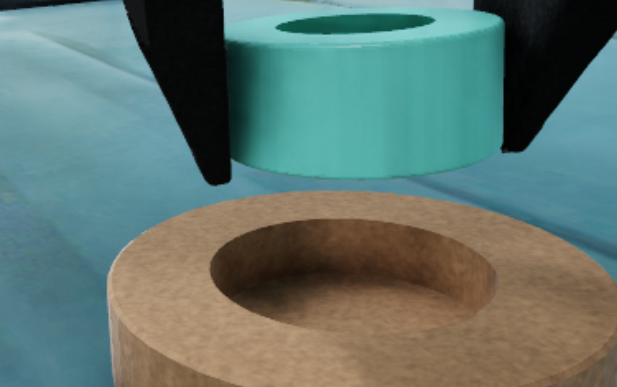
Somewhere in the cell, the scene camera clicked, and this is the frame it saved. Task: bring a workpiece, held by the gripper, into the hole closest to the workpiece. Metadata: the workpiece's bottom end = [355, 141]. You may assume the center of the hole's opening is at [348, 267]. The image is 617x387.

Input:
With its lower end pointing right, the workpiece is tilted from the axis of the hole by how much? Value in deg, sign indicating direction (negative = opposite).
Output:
+1

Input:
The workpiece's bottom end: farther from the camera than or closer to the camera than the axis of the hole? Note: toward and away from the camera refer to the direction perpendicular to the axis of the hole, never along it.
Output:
closer

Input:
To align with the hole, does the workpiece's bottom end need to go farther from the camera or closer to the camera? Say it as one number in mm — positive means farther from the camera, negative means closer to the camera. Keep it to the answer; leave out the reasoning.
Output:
+2.0
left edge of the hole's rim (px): [211, 260]
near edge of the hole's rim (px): [347, 333]
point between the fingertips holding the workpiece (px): [350, 115]
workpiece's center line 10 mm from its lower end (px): [354, 80]
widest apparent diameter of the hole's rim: 289 px
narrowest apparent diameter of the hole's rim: 114 px
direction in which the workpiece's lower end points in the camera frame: [0.08, 0.97, 0.21]
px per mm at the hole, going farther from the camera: 2.4

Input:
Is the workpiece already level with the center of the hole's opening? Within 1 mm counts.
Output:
no
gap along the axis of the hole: 22.5 mm
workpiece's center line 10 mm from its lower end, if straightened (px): [356, 80]
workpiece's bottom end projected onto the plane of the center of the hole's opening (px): [355, 272]
